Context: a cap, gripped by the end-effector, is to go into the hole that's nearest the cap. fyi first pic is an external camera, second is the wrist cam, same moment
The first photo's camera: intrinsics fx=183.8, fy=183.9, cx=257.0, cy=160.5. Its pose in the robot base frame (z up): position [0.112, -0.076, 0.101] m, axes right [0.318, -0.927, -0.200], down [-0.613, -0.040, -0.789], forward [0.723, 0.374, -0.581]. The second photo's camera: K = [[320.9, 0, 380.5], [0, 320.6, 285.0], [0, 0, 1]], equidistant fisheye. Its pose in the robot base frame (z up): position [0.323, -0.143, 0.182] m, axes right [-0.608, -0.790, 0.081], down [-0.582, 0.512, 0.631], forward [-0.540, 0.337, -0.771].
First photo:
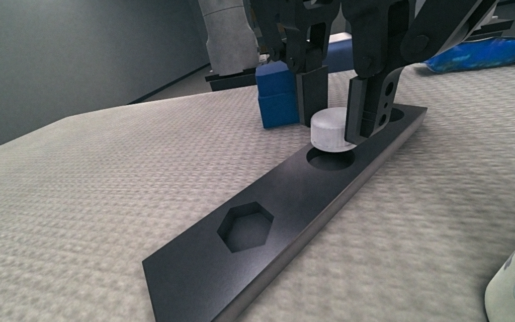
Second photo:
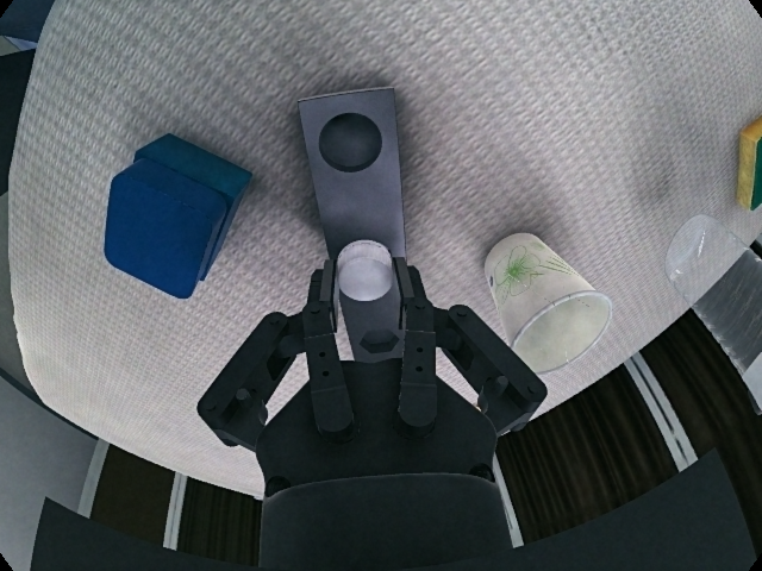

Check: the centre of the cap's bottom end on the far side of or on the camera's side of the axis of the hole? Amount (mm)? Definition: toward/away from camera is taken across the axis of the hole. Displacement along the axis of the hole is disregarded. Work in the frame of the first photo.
6.9 mm to the far side
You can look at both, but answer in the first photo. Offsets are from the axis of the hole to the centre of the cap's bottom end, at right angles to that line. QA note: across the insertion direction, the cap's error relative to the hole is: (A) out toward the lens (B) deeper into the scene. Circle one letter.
B
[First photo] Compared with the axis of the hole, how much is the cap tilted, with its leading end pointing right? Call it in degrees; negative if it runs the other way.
1
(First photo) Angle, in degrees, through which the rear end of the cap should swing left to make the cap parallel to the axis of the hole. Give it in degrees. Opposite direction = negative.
-1
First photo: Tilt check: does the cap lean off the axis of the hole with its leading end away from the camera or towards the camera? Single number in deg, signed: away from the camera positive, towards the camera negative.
0
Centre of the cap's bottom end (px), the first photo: (334, 139)
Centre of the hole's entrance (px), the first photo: (329, 155)
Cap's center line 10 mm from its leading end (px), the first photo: (334, 126)
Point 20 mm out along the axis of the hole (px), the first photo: (330, 131)
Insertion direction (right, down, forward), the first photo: [0.20, 0.79, 0.58]
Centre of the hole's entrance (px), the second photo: (367, 262)
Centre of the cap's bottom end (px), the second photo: (364, 262)
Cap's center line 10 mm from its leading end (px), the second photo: (364, 272)
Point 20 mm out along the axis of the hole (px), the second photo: (369, 282)
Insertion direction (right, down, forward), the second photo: [-0.08, -0.63, 0.77]
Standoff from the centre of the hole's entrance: 9.5 mm
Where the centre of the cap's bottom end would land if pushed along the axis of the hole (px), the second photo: (363, 253)
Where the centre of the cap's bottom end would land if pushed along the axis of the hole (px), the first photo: (333, 150)
